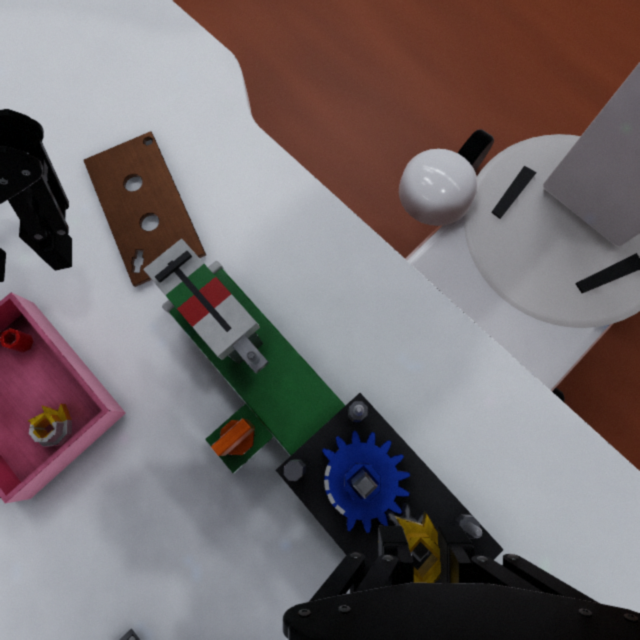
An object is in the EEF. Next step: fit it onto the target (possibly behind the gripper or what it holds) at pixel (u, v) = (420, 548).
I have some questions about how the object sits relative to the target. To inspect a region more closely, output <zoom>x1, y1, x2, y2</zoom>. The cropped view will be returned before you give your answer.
<zoom>330, 500, 460, 630</zoom>
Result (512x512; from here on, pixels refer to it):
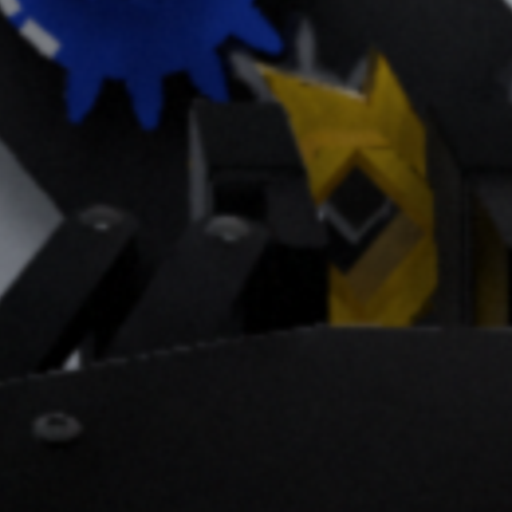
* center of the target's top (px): (354, 192)
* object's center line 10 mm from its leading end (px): (355, 228)
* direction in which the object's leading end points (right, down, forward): [0.03, 0.24, 0.97]
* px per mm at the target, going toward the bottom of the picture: 10.2
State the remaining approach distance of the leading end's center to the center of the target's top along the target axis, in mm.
Unclear from nearly end-on: about 5 to 29 mm. A look from the side would help.
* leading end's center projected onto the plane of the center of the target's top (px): (325, 187)
